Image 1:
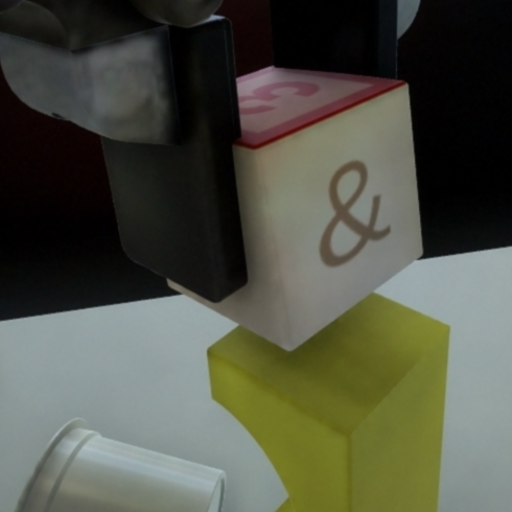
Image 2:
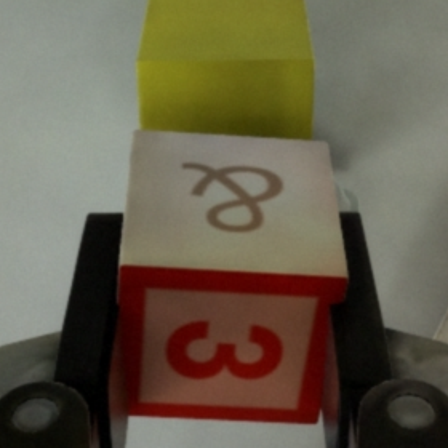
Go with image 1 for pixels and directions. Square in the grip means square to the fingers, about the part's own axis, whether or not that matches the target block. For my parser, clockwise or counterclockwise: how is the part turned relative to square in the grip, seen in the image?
clockwise
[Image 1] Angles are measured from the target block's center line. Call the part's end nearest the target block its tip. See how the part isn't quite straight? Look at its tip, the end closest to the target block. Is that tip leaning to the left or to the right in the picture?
Right
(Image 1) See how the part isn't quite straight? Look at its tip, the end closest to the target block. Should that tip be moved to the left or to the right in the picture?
Left
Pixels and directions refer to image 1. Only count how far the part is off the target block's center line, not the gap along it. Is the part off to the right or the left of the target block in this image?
The left
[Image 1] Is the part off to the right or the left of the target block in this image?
The left
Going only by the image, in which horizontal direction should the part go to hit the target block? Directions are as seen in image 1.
Rightward
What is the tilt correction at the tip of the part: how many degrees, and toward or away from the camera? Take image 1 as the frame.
4° away from the camera
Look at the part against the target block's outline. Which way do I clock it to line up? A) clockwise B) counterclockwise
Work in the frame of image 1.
B
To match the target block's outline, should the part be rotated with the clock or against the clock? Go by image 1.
against
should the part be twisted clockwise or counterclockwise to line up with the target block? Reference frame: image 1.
counterclockwise
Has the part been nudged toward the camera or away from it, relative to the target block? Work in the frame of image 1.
Away from it
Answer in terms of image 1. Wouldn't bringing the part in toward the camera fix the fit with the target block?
Yes
